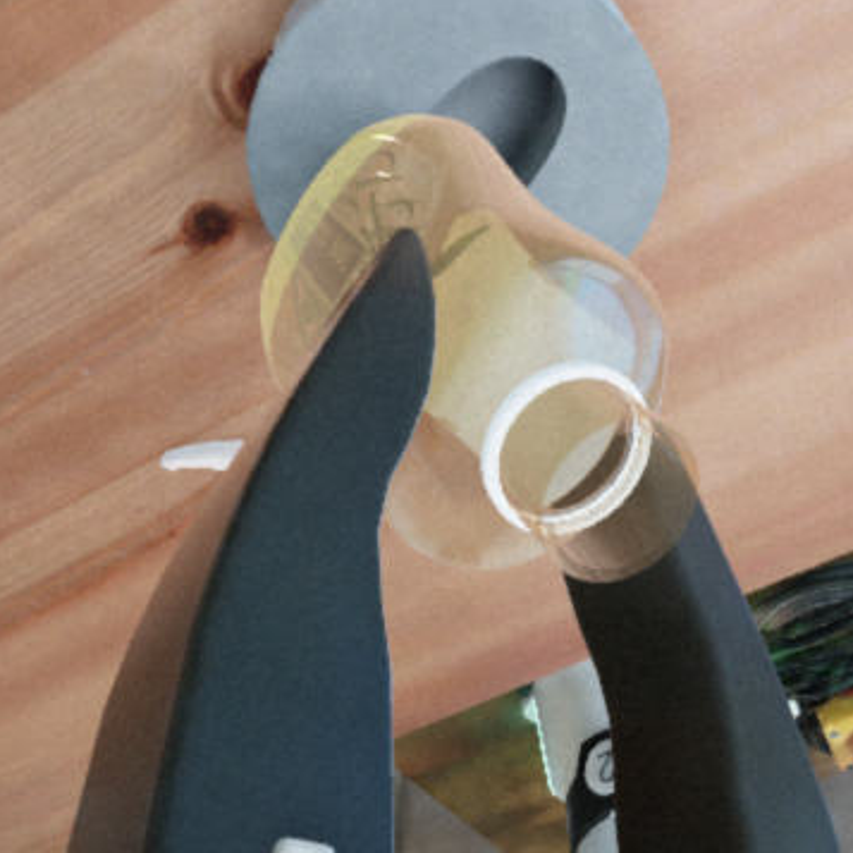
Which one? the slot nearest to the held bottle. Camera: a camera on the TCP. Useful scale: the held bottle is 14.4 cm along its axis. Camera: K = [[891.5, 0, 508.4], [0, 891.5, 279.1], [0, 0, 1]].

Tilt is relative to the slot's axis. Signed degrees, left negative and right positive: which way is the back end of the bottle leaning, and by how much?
+16°
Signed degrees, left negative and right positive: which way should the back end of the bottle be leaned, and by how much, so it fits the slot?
-16°
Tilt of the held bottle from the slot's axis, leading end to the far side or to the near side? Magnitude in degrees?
far side, 18°
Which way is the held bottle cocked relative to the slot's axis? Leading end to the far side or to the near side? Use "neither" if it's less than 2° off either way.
far side
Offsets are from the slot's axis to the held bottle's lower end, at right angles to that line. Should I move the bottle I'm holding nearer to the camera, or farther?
I should move it nearer.
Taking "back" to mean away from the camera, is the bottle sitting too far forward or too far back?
too far back
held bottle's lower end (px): [355, 239]
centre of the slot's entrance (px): [462, 170]
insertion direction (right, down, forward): [-0.08, -0.55, 0.83]
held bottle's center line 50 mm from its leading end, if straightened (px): [342, 356]
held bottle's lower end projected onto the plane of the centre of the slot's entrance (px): [361, 190]
